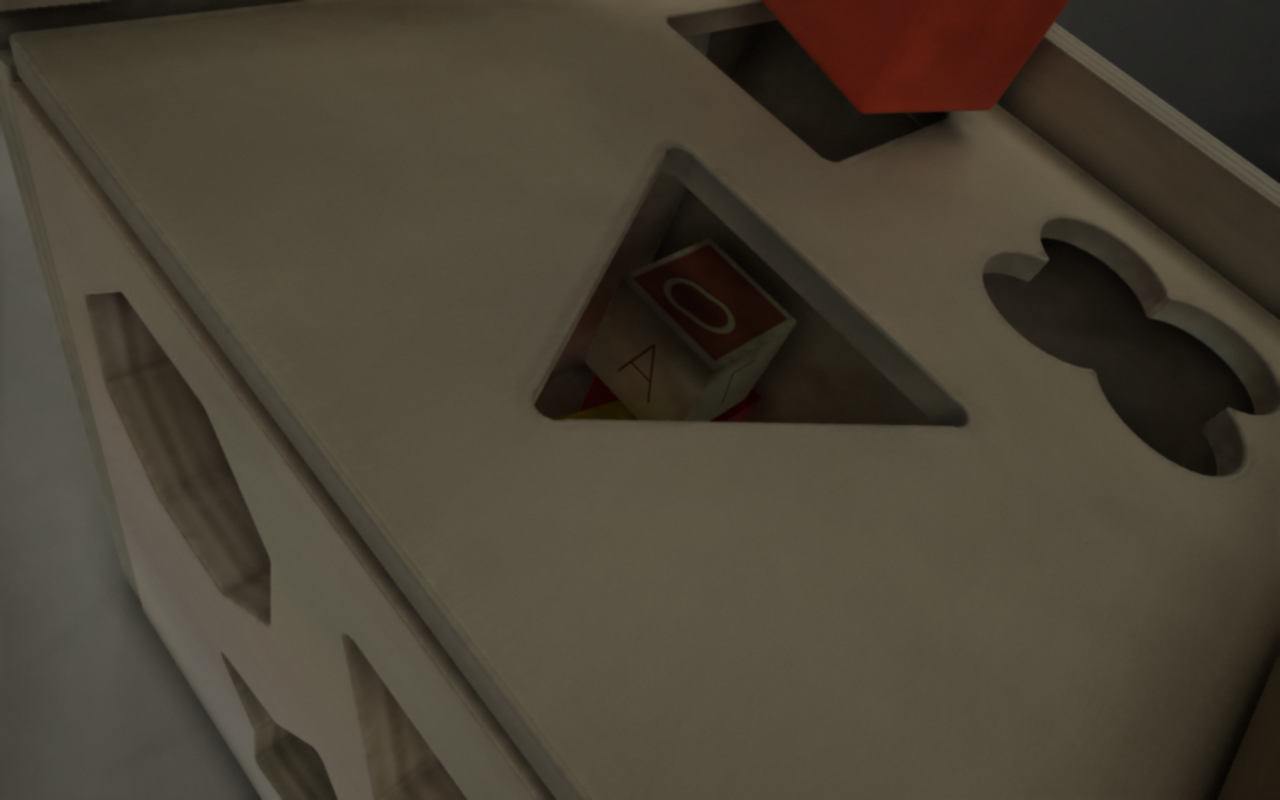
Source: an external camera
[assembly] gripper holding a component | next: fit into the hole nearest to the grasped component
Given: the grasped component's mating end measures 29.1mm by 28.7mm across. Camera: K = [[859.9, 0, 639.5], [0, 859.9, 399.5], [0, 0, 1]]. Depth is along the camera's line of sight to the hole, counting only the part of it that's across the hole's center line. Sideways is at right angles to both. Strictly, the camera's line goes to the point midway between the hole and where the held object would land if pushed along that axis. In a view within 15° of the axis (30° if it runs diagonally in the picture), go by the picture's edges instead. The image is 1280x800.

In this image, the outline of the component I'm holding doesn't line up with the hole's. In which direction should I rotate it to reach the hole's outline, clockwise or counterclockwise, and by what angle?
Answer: Counterclockwise, 15°.
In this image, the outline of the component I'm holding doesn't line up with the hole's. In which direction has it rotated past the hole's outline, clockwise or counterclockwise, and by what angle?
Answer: Clockwise, 15°.
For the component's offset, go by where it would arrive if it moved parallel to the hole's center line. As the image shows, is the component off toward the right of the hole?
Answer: Yes
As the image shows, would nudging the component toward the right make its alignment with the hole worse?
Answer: Yes
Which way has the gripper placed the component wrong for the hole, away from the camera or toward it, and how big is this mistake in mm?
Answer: Away from the camera, 4.4 mm.
